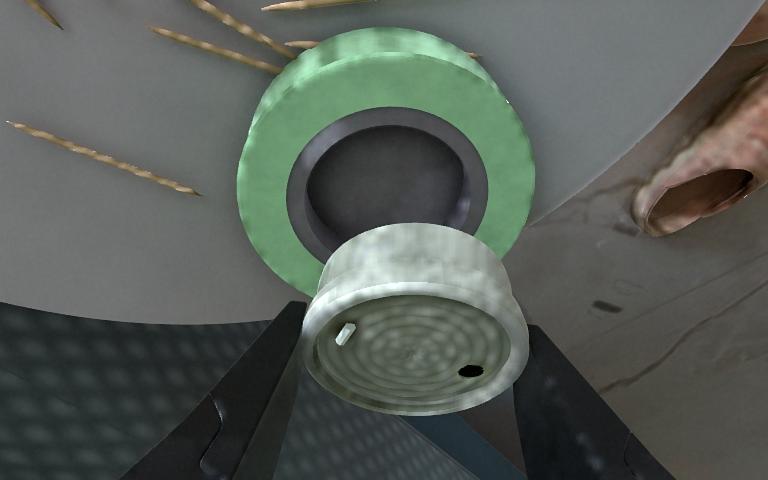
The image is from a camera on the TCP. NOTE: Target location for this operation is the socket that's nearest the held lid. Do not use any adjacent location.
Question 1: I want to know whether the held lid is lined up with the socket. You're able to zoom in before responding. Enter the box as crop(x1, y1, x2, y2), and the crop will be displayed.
crop(200, 50, 590, 440)
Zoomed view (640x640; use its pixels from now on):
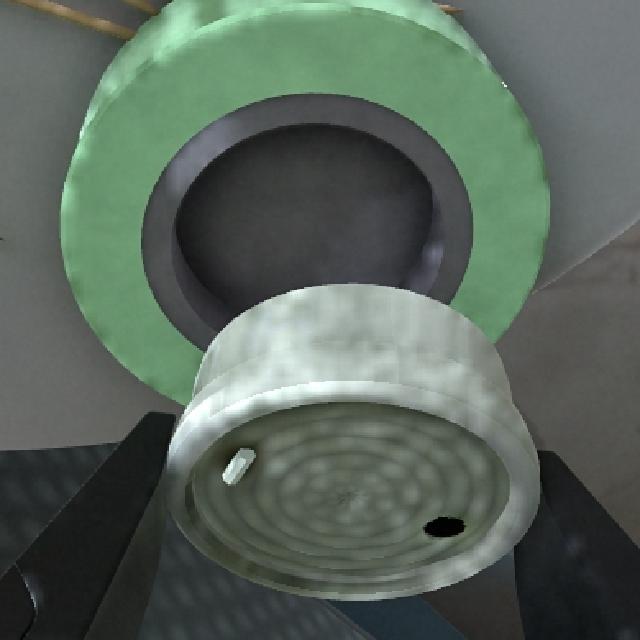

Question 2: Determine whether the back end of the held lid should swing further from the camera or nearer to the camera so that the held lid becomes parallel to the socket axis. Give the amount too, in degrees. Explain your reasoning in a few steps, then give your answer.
Leading end at x=350, y=397
20 mm back along its center line: x=350, y=510
If it were straight, that would be at x=367, y=496
The difference has a component of 12.6 px further from the camera
At about 5.09 px/mm, that's 12.6 / 5.09 = 2.5 mm
Its back end leans asin(2.5 / 20) = 7° that way, so its leading end points nearer to the camera
Answer: nearer, 7°

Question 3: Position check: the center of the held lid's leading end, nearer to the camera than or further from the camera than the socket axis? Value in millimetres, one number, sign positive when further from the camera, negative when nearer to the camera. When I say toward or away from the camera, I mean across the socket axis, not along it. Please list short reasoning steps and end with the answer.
Leading end at x=350, y=397, socket at x=308, y=251
Gap along the axis ≈ 41.8 mm
Pushed straight in, it lands at x=325, y=253
Its miss has a component of 4.6 px further from the camera
Scale that way ≈ 4.48 px/mm
Offset = 4.6 / 4.48 = 1.0 mm
Answer: +1.0

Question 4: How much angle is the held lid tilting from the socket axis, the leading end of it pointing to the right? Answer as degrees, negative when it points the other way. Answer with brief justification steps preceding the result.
Leading end at x=350, y=397
20 mm back along its center line: x=350, y=510
If it were straight, that would be at x=367, y=496
The difference has a component of 19.0 px to the left
At about 7.45 px/mm, that's 19.0 / 7.45 = 2.6 mm
Its back end leans asin(2.6 / 20) = 7° that way, so its leading end points to the right
Answer: +7
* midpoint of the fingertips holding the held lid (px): x=341, y=455
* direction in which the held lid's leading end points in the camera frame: [0.04, -0.69, 0.72]
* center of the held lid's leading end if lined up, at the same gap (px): x=329, y=395
